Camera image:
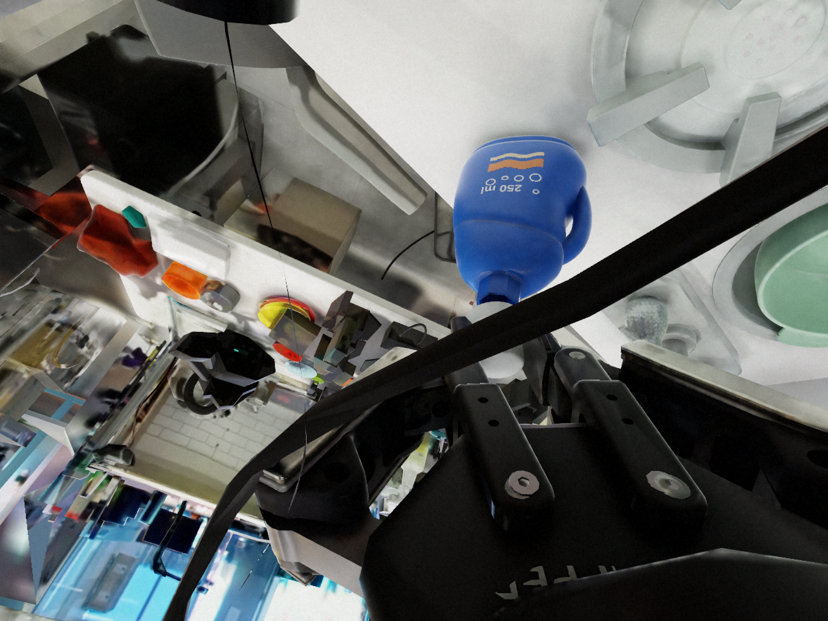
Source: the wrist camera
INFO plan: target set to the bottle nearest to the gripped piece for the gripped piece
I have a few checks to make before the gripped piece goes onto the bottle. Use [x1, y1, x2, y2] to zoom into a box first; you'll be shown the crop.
[430, 260, 570, 400]
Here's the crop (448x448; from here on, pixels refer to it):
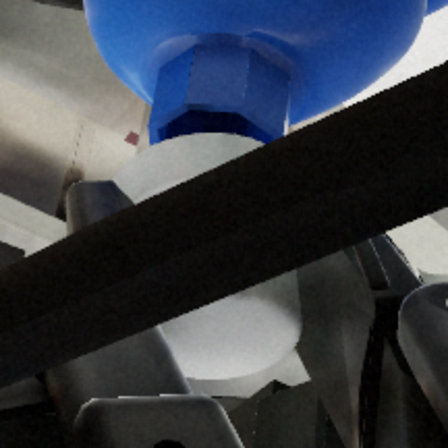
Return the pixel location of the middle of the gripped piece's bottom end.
[200, 192]
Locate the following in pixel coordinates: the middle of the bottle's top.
[215, 148]
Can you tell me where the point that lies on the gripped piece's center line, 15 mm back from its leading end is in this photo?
[216, 284]
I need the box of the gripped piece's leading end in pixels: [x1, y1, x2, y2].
[107, 129, 295, 249]
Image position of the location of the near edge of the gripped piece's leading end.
[209, 129]
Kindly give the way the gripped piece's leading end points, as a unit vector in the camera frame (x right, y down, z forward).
[0.00, -0.76, 0.65]
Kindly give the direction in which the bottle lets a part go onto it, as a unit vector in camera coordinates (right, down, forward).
[0.24, -0.78, 0.58]
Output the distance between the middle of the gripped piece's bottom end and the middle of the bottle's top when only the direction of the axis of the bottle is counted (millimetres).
11.2
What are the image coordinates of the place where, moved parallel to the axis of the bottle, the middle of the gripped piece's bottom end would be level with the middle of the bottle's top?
[211, 129]
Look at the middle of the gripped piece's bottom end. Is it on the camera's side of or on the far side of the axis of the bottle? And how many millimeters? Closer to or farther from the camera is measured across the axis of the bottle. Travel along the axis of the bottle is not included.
4.0 mm to the camera's side
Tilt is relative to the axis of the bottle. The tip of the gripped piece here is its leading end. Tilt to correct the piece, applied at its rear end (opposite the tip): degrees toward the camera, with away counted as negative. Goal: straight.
-4°
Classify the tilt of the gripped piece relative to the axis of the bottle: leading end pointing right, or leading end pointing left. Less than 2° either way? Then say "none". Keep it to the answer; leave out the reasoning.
left
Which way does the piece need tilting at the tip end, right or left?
Right
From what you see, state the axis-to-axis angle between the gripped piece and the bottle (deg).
15
